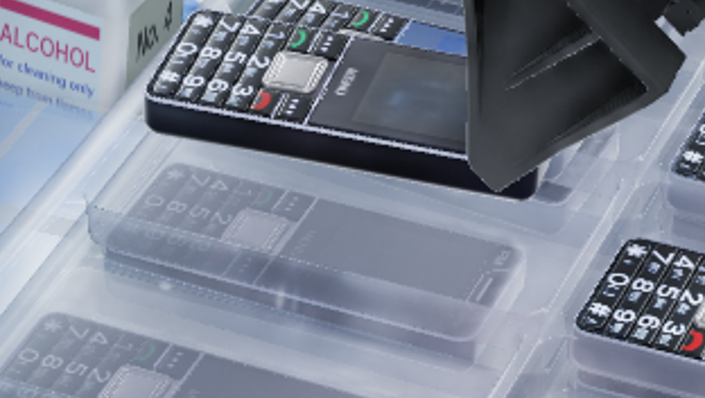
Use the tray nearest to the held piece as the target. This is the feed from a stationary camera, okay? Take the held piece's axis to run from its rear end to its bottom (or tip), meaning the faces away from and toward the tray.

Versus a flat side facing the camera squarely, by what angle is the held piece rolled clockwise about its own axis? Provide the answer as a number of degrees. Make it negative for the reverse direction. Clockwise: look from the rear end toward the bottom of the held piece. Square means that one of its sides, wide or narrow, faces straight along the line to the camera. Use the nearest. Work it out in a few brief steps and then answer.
Across its bottom, its midline runs from (169, 90) to (550, 161)
Square to the camera, that would run from (160, 118) to (555, 133)
So it's rolled about 15° clockwise
So: 15

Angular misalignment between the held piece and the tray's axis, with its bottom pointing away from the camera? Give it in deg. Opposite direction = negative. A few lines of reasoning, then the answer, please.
If it were straight, the held piece would be seen about 57° from end-on
It's seen about 56° from end-on
Its rear end leans 57 - 56 = 1° nearer to the camera, so its bottom points further from the camera
So: 1

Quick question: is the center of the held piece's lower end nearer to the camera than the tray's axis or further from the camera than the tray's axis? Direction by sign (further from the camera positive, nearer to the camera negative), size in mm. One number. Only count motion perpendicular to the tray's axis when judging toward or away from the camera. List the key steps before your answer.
Bottom at (358, 125), tray at (354, 184)
Gap along the axis ≈ 20.3 mm
Pushed straight in, it lands at (356, 183)
Its miss has a component of 0.7 px further from the camera
Scale that way ≈ 1.91 px/mm
Offset = 0.7 / 1.91 = 0.4 mm
So: 0.4

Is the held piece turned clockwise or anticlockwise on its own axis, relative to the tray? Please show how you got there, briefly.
Across its bottom, its midline runs from (169, 90) to (550, 161)
Matched to the tray, that would run from (177, 80) to (544, 172)
So it's rolled about 6° anticlockwise
So: anticlockwise
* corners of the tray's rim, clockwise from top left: (188, 61), (630, 169), (536, 319), (71, 200)
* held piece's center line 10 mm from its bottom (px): (359, 97)
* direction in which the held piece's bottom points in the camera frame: [-0.04, 0.85, 0.52]
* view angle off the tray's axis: 56°
